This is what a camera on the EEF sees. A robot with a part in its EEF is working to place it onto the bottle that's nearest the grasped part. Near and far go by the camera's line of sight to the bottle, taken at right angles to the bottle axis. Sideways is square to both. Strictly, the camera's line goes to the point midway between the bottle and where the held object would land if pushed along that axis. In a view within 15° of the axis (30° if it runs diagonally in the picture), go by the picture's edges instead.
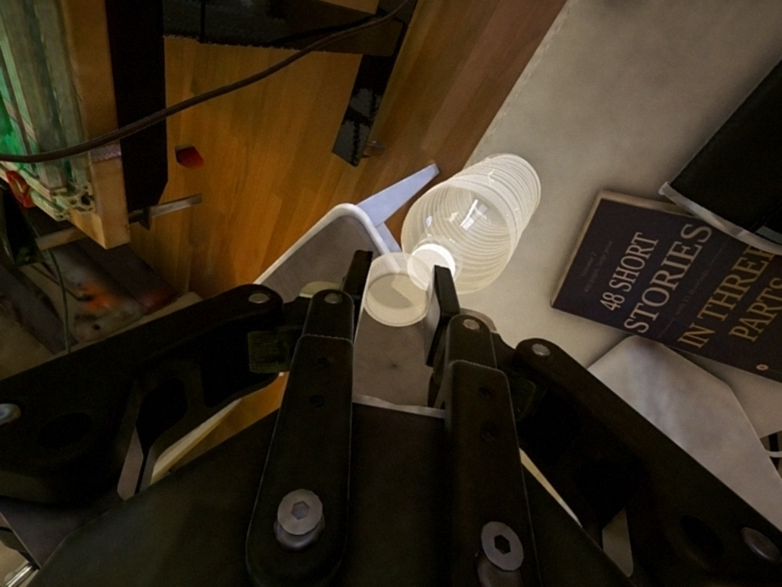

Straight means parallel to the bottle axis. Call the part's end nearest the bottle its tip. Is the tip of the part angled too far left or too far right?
Too far left

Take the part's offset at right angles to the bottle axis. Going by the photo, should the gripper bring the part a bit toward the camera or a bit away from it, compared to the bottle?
A bit away from the camera, 3.8 mm.

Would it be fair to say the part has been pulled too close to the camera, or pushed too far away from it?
pulled

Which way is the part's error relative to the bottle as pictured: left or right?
Left

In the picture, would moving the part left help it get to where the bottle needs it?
No
